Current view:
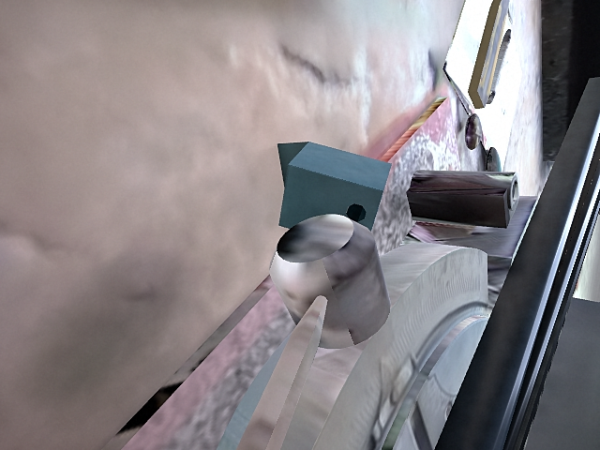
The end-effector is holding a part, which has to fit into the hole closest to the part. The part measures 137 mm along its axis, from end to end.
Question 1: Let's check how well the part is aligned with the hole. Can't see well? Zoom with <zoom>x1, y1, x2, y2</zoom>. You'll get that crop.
<zoom>180, 110, 440, 370</zoom>
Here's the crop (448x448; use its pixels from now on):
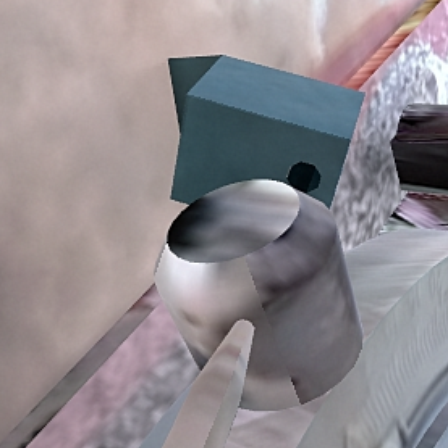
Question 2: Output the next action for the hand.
Tilt the part's rear end 4 deg further from the camera, pivoting on its leading end. Move the part 2.7 mm further from the camera. Then slide it straight in.
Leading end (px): (244, 327)
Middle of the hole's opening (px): (303, 177)
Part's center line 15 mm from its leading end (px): (224, 376)
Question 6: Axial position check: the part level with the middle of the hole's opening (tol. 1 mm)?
No
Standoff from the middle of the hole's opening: 70.3 mm
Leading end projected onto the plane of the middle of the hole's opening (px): (307, 169)
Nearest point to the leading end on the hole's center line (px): (239, 336)
